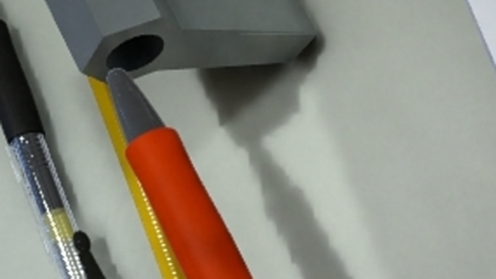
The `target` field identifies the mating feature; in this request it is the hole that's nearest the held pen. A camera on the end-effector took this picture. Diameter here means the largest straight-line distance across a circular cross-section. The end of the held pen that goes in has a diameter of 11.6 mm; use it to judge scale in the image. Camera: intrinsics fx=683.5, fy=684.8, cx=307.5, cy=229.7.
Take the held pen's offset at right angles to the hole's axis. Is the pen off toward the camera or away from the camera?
away from the camera

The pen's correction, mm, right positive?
5.5 mm

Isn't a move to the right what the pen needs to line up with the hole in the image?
Yes
